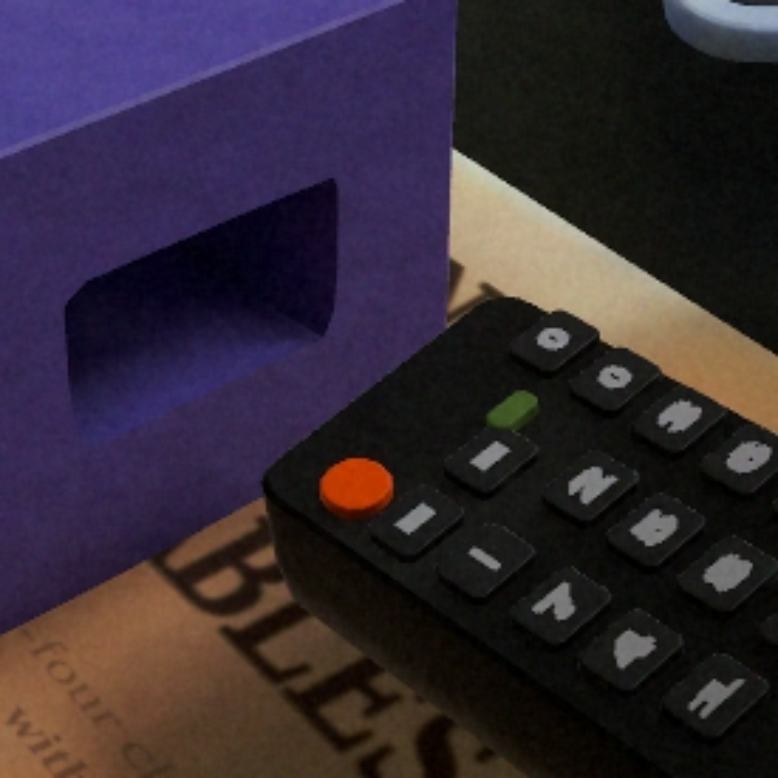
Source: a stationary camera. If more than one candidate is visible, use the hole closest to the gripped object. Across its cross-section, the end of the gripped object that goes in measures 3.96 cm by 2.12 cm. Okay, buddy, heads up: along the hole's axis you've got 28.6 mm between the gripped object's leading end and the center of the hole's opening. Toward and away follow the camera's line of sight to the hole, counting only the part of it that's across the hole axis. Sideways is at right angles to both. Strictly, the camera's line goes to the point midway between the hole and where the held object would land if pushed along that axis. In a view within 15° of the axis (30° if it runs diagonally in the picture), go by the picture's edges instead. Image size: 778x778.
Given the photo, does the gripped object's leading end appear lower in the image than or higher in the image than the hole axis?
lower
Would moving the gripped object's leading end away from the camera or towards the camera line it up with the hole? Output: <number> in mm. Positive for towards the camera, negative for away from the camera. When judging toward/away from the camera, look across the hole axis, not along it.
2.9
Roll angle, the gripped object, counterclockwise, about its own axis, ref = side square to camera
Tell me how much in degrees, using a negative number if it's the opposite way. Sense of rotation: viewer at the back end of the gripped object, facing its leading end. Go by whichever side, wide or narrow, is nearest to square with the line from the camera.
-32.6
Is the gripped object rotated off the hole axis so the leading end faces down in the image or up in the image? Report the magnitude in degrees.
up, 0.7°
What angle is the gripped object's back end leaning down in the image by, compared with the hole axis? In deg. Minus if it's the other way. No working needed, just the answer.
0.7
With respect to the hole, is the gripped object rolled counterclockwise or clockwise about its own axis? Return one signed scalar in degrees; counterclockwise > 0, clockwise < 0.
11.6
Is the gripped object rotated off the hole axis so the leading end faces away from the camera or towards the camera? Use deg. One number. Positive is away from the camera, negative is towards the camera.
-3.8
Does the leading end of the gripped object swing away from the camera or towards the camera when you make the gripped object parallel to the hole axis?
away
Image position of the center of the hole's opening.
(208, 312)
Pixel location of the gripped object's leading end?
(384, 436)
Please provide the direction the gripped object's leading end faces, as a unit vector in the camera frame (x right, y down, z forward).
[-0.62, -0.42, 0.66]
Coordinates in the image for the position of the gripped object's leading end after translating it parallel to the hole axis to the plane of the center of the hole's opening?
(216, 331)
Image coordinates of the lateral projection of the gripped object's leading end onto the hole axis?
(376, 416)
